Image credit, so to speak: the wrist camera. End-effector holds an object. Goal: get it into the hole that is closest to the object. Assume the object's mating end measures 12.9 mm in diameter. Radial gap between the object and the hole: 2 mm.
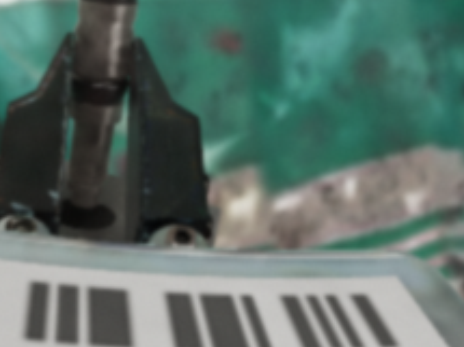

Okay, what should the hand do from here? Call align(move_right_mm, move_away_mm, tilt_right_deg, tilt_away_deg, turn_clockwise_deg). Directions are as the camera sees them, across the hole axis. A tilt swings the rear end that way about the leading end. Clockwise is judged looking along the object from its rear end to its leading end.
align(-0.4, -0.2, 1, 1, 0)
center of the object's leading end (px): (84, 201)
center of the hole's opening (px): (81, 213)
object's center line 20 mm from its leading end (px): (93, 127)
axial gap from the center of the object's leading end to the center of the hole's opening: 3.3 mm
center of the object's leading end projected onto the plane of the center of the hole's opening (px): (82, 213)
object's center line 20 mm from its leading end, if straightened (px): (95, 126)
